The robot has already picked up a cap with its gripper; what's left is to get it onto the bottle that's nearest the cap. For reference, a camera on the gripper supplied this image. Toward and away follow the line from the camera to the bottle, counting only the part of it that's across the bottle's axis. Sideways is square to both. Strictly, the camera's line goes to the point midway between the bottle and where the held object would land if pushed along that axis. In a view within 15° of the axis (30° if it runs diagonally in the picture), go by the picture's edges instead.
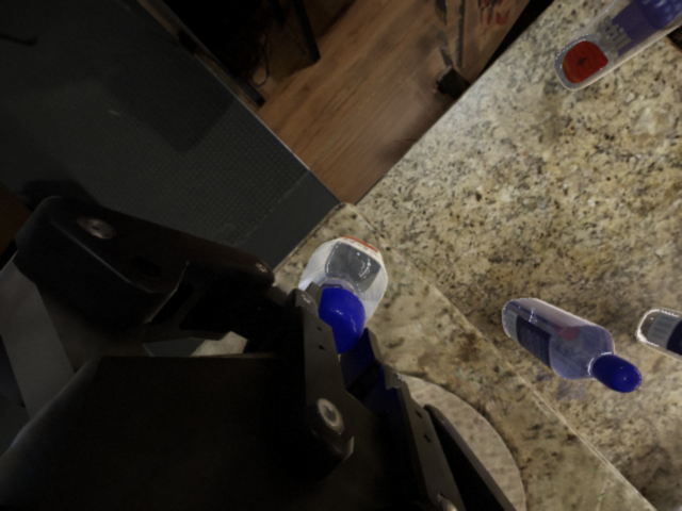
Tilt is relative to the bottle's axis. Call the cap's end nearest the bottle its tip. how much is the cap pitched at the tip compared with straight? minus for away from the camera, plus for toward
+16°

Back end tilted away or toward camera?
away

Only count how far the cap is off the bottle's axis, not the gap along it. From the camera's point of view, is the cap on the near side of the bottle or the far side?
The near side.

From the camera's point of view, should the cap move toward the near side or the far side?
Toward the far side.

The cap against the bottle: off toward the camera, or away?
toward the camera

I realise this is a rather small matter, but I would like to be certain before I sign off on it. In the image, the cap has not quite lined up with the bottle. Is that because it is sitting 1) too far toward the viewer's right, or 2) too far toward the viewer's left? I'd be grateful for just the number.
1

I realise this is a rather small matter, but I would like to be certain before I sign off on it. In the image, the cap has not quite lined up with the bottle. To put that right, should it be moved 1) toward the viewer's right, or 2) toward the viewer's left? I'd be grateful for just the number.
2

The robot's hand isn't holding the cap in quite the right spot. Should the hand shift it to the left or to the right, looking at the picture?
It should shift it to the left.
